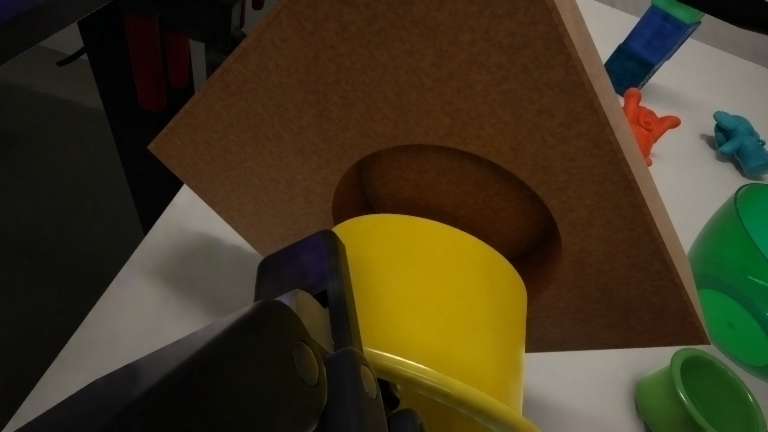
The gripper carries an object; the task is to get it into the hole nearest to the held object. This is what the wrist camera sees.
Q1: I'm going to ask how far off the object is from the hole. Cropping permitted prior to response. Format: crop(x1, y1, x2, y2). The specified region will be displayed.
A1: crop(260, 2, 690, 432)
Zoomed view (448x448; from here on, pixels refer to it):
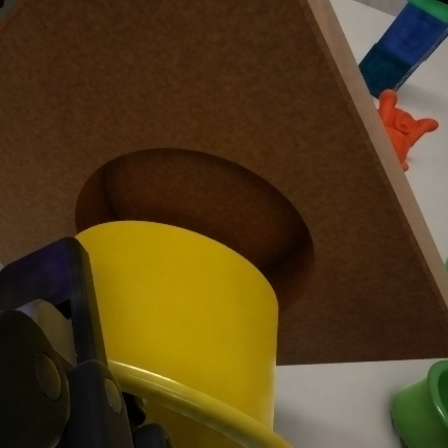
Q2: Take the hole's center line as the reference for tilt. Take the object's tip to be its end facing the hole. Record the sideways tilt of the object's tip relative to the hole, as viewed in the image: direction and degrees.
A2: Left, 4°
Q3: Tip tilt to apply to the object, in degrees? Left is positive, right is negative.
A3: -4°
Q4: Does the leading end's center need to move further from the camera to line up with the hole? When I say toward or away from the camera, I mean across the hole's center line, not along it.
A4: No
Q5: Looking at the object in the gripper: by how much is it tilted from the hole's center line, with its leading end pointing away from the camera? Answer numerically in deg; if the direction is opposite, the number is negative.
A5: -7
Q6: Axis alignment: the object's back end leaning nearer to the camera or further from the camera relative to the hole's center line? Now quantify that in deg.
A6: Further, 7°
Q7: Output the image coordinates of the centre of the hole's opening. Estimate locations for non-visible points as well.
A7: [183, 252]
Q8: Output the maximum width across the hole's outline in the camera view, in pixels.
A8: 247 px
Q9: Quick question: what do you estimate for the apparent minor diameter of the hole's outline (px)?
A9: 167 px
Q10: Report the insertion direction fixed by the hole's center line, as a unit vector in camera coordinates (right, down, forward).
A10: [0.34, -0.65, 0.68]
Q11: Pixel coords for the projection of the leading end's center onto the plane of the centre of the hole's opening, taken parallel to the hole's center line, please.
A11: [172, 270]
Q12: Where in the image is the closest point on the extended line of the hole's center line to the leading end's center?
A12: [177, 268]
